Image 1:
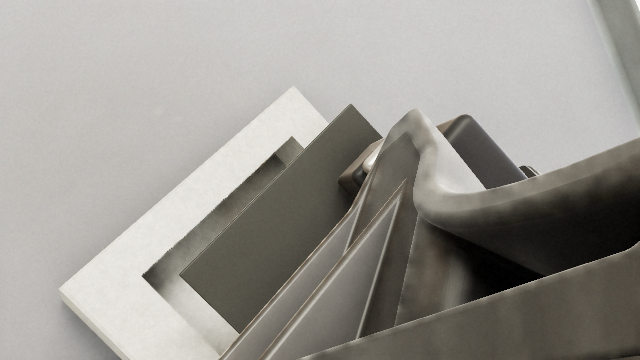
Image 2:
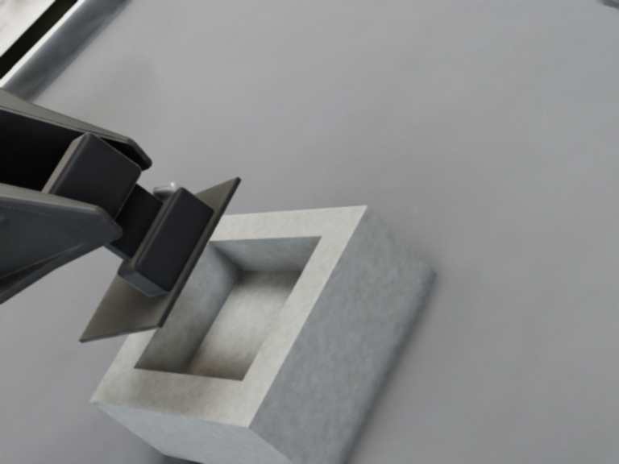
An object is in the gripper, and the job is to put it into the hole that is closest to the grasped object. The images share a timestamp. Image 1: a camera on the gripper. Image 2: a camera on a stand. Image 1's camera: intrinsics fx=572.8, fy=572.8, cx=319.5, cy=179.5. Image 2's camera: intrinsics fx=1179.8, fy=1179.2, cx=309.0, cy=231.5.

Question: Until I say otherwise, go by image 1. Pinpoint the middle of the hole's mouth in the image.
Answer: (285, 264)

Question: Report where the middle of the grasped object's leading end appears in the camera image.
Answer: (340, 256)

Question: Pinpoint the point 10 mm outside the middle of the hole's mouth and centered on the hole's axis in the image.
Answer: (295, 260)

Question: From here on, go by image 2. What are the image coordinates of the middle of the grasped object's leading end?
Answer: (158, 264)

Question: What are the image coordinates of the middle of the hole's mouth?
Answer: (224, 304)

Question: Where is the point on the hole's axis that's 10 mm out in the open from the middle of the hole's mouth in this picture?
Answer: (206, 289)

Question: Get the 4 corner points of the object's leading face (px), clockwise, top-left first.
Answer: (156, 212), (242, 179), (162, 328), (82, 343)

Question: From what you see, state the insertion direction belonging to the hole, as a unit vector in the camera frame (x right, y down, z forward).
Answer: [0.64, 0.60, 0.49]

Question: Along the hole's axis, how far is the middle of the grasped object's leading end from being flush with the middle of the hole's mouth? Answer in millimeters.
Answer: 33.2 mm

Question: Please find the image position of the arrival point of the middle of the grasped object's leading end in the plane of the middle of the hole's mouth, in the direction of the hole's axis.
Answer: (221, 316)

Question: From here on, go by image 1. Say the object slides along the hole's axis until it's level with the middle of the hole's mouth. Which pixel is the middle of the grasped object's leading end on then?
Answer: (300, 270)

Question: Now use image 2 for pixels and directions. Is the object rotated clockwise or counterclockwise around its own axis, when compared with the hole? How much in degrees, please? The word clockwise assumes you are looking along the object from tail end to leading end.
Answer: Counterclockwise, 2°

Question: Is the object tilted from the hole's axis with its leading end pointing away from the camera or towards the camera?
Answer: Towards

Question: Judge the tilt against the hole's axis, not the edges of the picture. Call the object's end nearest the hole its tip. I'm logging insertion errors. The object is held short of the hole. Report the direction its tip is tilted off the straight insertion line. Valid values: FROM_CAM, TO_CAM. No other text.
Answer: TO_CAM

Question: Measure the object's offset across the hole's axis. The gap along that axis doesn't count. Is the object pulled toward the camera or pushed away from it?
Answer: pulled

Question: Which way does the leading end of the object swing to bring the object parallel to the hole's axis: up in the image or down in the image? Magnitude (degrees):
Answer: Down, 5°

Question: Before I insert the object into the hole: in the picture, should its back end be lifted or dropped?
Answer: Lifted

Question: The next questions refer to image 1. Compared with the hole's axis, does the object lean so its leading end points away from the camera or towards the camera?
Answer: Away

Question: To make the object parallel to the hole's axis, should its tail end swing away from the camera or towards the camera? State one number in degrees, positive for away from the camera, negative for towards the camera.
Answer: 8
